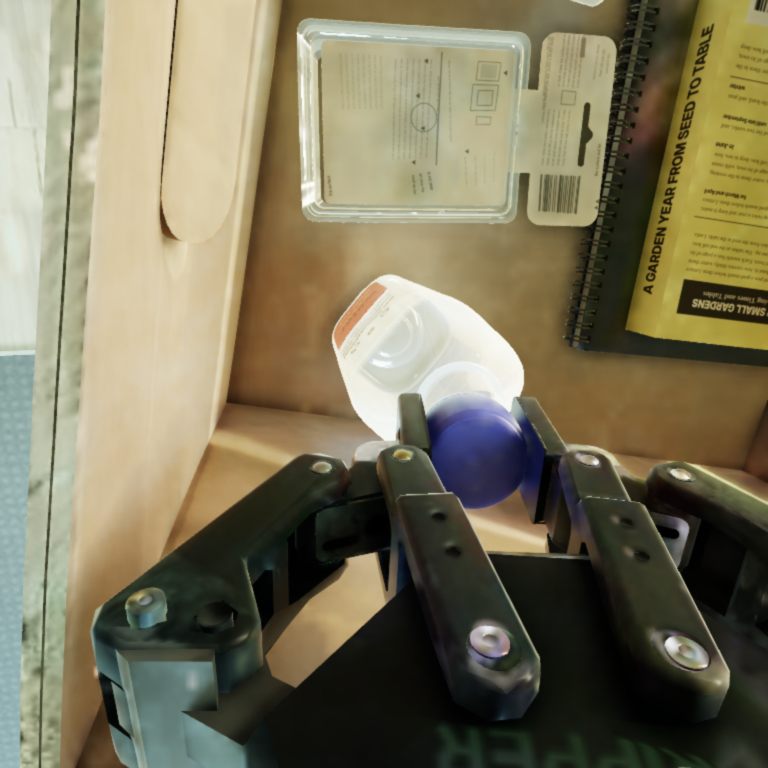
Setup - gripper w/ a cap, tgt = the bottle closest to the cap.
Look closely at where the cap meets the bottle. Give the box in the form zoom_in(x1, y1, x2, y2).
zoom_in(340, 340, 520, 520)
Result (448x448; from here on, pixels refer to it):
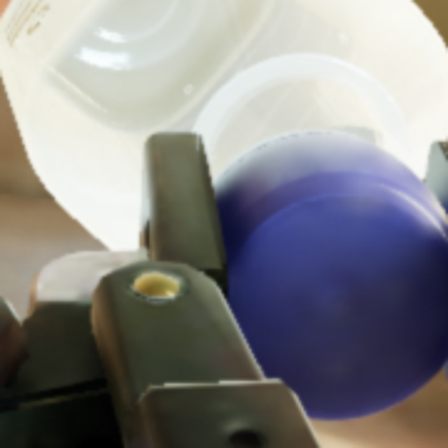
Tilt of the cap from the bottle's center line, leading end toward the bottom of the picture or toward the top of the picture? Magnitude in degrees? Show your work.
Leading end at (310, 241)
20 mm back along its center line: (336, 298)
If it were straight, that would be at (363, 305)
The difference has a component of 7.5 px toward the top of the picture
At about 8.51 px/mm, that's 7.5 / 8.51 = 0.9 mm
Its rear end leans asin(0.9 / 20) = 3° that way, so its leading end points toward the bottom of the picture
Final answer: down, 3°
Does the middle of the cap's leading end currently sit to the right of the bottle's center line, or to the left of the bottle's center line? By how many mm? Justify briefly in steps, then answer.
Leading end at (310, 241), bottle at (339, 211)
Gap along the axis ≈ 7.8 mm
Pushed straight on, it lands at (292, 220)
Its miss has a component of 46.9 px to the left
Scale that way ≈ 7.5 px/mm
Offset = 46.9 / 7.5 = 6.3 mm
Final answer: left, 6.3 mm
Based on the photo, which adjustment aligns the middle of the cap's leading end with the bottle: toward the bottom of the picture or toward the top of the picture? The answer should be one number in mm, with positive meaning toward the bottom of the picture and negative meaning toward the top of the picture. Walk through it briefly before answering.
Leading end at (310, 241), bottle at (339, 211)
Gap along the axis ≈ 7.8 mm
Pushed straight on, it lands at (292, 220)
Its miss has a component of 7.1 px toward the bottom of the picture
Scale that way ≈ 7.33 px/mm
Offset = 7.1 / 7.33 = 1.0 mm
Final answer: -1.0
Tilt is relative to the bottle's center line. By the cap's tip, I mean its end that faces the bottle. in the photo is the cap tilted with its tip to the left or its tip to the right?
right
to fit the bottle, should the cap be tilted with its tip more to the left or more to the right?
left
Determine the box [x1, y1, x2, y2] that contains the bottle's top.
[253, 126, 424, 292]
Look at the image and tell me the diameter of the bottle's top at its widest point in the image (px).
178 px
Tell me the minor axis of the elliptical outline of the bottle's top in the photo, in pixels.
160 px
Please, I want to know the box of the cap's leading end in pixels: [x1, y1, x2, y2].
[191, 126, 428, 352]
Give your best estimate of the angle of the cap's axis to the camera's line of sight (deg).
20°
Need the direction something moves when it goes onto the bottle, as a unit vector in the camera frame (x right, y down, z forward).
[-0.15, -0.26, 0.95]
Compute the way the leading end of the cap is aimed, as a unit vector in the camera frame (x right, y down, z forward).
[0.00, -0.22, 0.98]
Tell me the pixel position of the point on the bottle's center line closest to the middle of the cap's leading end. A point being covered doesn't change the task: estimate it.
(359, 231)
